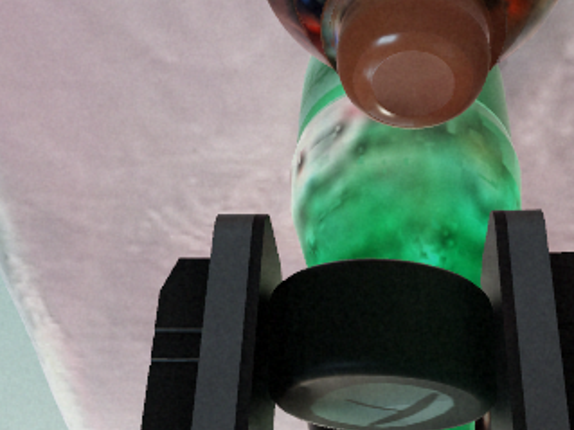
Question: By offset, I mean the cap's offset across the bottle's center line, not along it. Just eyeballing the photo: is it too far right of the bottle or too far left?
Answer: It's too far left.

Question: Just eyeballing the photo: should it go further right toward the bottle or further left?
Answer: It should go further right.

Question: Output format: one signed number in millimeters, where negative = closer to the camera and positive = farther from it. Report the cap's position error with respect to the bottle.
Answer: 4.3

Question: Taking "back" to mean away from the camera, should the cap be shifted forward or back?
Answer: forward

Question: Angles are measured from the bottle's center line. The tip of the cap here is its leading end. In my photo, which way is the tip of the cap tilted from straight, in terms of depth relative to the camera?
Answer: Toward the camera

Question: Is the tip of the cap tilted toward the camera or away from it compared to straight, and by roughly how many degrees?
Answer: Toward the camera, 16°

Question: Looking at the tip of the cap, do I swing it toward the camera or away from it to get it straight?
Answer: Away
